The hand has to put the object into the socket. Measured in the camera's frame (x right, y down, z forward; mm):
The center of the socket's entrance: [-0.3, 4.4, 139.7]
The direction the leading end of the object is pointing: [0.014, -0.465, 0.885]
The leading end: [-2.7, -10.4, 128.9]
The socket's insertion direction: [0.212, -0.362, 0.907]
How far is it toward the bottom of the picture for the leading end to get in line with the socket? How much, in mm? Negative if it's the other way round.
17.7

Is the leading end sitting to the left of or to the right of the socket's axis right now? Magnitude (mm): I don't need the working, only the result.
1.3 mm left

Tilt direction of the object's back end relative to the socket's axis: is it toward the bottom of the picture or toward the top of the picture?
Down

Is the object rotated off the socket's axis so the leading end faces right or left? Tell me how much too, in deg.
11 deg left
